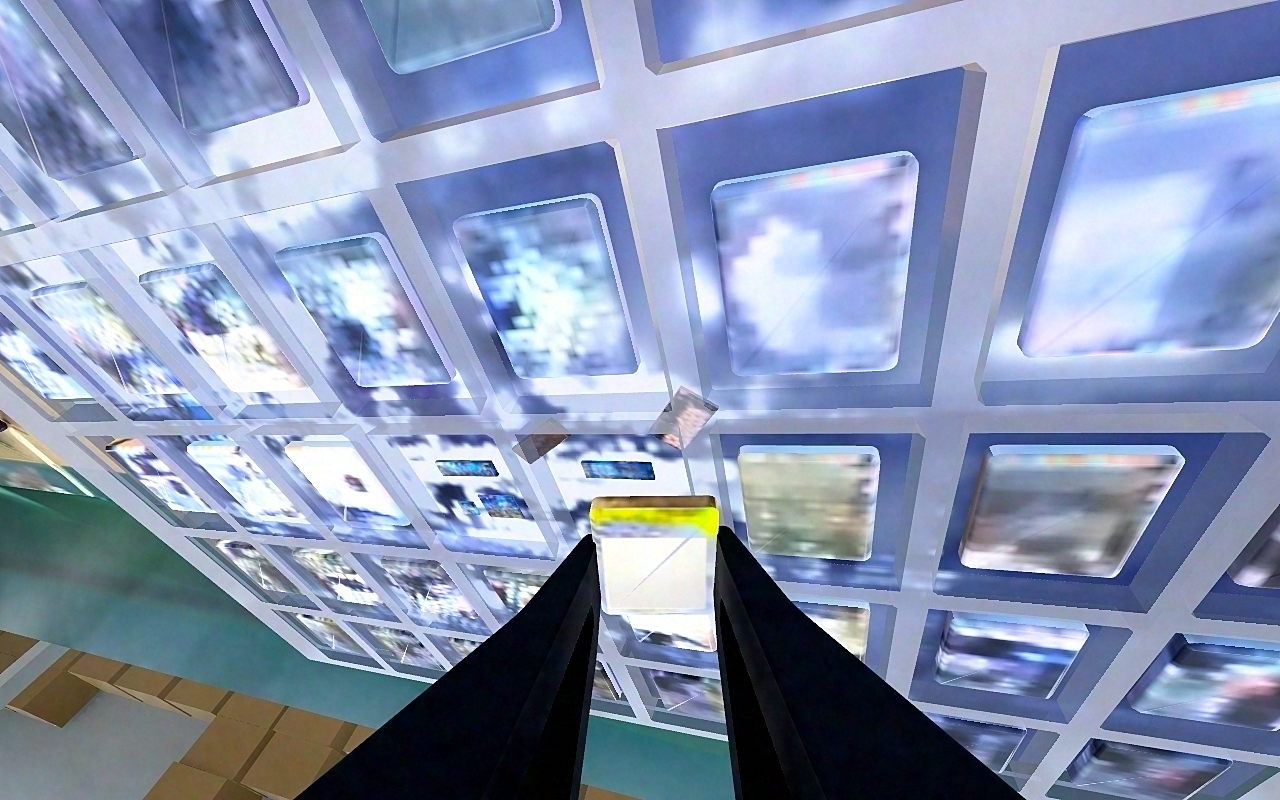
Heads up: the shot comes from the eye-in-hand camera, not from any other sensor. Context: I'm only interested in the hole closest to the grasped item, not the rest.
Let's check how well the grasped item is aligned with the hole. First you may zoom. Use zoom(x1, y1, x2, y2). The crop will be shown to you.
zoom(430, 320, 910, 800)
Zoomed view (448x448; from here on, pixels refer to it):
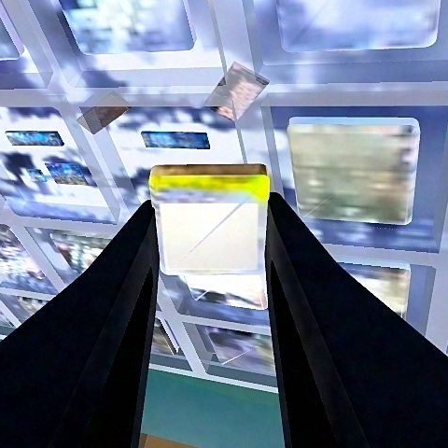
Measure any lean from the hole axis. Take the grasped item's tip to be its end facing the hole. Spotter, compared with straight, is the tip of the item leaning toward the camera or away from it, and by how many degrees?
Away from the camera, 12°
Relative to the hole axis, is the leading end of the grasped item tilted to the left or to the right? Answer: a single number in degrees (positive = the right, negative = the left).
-9
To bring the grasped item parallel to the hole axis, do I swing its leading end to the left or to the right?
right
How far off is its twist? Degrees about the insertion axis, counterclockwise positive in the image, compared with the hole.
-8
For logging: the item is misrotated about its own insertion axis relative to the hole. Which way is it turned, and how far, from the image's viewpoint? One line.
clockwise 8 degrees
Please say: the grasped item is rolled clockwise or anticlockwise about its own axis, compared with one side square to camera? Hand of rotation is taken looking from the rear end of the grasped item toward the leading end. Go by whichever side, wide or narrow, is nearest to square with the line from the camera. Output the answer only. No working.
anticlockwise
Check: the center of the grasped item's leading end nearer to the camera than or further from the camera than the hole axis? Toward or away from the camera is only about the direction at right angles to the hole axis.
further
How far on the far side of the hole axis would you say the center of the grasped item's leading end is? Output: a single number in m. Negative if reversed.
0.0021
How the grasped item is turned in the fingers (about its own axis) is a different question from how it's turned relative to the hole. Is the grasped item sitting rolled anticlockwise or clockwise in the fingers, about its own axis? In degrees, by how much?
1° anticlockwise
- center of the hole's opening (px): [175, 176]
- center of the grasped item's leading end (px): [211, 214]
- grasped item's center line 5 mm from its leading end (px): [211, 230]
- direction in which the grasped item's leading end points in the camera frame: [0.04, -0.49, 0.87]
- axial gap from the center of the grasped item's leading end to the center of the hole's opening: 0.0058 m
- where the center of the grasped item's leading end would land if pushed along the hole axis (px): [216, 194]
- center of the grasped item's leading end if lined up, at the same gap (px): [169, 195]
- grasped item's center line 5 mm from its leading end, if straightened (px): [206, 232]
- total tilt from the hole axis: 15°
